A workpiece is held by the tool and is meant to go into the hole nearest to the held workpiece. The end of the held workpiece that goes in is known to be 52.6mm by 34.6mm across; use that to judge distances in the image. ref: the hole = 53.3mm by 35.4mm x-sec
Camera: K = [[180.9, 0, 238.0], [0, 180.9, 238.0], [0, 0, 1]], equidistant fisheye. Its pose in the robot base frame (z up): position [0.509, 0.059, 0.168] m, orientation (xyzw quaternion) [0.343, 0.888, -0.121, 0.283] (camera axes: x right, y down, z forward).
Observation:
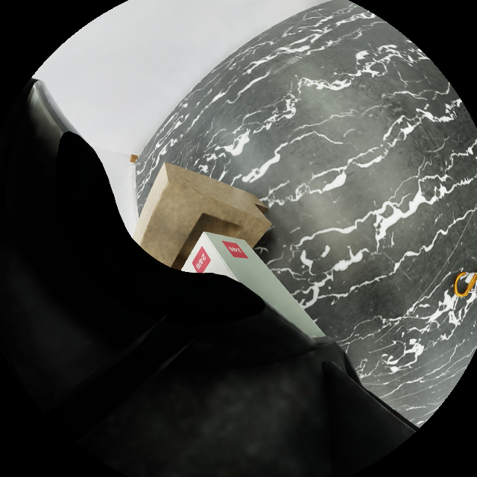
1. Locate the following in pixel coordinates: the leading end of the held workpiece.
[205, 266]
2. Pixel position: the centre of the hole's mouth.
[205, 249]
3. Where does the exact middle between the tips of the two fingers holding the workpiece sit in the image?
[273, 365]
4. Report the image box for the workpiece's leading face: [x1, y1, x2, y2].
[168, 230, 244, 292]
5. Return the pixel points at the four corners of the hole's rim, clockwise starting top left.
[202, 212], [244, 227], [207, 275], [168, 270]
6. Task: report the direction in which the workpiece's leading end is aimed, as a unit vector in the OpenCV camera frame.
[-0.52, -0.62, 0.59]
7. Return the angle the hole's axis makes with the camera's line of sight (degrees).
48 deg
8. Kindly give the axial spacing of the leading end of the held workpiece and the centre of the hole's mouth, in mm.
13.9 mm
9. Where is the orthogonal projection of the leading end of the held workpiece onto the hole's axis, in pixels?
[211, 264]
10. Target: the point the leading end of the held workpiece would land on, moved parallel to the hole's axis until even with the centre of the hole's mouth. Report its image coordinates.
[199, 252]
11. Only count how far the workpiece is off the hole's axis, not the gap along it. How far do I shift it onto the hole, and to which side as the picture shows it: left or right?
4.2 mm to the right
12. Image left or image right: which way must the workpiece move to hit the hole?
Image right
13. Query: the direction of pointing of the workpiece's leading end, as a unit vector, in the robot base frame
[0.14, -0.98, -0.16]
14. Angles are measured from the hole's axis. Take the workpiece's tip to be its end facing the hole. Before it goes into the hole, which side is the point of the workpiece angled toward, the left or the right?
It's angled toward the left.
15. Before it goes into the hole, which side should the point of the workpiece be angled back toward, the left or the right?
It should be angled back toward the right.
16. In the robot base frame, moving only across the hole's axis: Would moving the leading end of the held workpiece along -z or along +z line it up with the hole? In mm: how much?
-z, 2.7 mm
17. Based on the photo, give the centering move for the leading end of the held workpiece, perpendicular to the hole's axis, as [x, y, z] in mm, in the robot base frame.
[-3.2, 0.5, -2.7]
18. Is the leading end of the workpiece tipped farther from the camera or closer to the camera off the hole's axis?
closer
